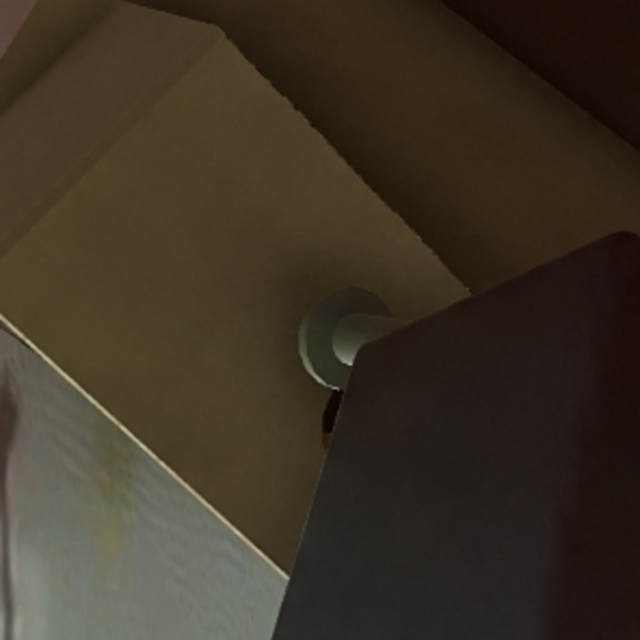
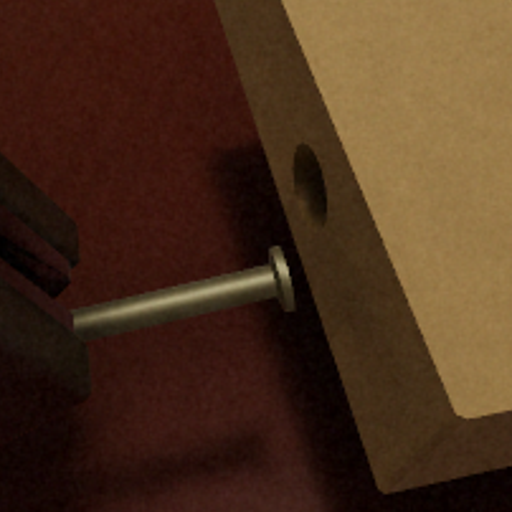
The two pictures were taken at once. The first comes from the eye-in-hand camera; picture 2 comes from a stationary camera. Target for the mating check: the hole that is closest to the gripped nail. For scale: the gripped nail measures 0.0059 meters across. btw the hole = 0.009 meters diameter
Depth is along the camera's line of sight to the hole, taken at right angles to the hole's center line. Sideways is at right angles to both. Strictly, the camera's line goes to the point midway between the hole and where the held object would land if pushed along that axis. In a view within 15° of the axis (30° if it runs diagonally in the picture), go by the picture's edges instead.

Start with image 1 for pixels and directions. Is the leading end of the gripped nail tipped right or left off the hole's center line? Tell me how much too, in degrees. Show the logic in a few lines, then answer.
Leading end at (344, 337)
10 mm back along its center line: (431, 352)
If it were straight, that would be at (406, 379)
The difference has a component of 26.8 px right
At about 17.33 px/mm, that's 26.8 / 17.33 = 1.5 mm
Its rear end leans asin(1.5 / 10) = 9° that way, so its leading end points left
=> Left, 9°
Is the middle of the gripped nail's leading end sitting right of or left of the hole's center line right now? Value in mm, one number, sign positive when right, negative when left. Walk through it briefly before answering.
Leading end at (344, 337), hole at (391, 421)
Gap along the axis ≈ 5.0 mm
Pushed straight in, it lands at (316, 318)
Its miss has a component of 74.3 px left
Scale that way ≈ 15.33 px/mm
Offset = 74.3 / 15.33 = 4.8 mm
=> -4.8
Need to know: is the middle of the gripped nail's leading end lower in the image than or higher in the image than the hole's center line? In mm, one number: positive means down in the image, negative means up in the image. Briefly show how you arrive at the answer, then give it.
Leading end at (344, 337), hole at (391, 421)
Gap along the axis ≈ 5.0 mm
Pushed straight in, it lands at (316, 318)
Its miss has a component of 111.7 px up in the image
Scale that way ≈ 15.86 px/mm
Offset = 111.7 / 15.86 = 7.0 mm
=> -7.0
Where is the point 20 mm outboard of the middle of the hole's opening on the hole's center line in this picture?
(527, 524)
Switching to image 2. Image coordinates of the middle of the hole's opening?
(309, 186)
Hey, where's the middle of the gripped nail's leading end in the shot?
(286, 277)
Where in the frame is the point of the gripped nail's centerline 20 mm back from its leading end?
(84, 324)
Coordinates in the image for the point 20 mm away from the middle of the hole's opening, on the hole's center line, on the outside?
(121, 212)
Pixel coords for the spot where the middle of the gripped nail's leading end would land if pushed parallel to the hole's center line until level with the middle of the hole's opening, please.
(334, 269)
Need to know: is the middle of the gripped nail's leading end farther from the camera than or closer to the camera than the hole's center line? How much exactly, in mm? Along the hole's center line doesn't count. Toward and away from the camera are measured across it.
Closer, 2.5 mm
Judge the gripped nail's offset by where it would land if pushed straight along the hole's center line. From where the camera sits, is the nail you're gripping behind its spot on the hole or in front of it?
In front
